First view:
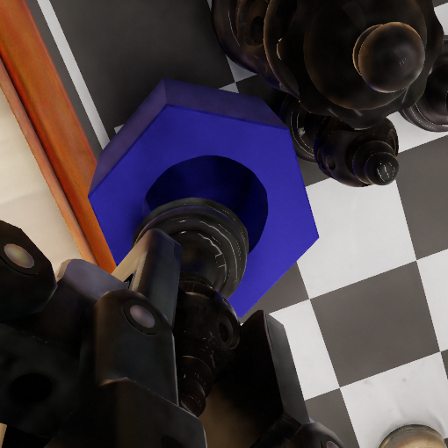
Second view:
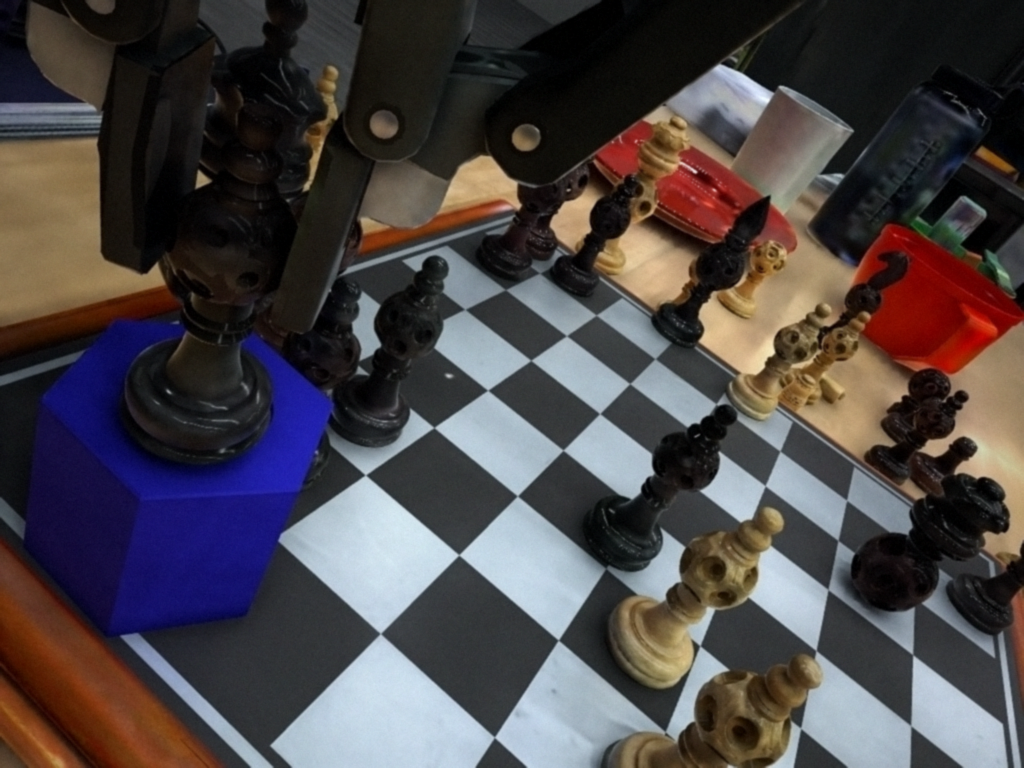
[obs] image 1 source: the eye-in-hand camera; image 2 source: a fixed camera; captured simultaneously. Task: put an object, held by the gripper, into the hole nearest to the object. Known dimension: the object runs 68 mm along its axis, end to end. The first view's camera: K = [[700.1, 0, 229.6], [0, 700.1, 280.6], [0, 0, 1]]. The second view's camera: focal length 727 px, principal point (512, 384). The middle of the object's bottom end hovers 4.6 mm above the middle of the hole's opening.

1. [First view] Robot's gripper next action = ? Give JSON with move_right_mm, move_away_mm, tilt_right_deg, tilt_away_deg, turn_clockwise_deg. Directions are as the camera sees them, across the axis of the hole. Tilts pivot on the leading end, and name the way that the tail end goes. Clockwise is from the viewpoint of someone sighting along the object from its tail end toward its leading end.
{"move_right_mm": 5.4, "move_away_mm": -6.6, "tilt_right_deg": 4, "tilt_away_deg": 0, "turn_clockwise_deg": 0}
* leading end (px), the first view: (191, 252)
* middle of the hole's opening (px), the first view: (207, 218)
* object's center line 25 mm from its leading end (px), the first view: (189, 294)
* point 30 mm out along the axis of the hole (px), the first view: (217, 261)
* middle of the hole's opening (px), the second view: (204, 400)
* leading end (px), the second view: (201, 411)
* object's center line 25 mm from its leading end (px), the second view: (219, 321)
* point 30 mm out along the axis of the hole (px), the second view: (234, 292)
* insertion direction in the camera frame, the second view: [-0.43, 0.72, 0.54]
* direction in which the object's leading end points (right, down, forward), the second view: [-0.39, 0.70, 0.60]
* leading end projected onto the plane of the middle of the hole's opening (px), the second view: (197, 427)
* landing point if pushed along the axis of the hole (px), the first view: (190, 246)
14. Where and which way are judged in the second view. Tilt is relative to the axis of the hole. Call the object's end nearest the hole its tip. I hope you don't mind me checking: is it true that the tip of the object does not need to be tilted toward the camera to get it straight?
No
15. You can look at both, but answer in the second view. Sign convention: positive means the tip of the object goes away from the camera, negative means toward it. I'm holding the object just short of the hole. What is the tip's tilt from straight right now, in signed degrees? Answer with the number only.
2.7
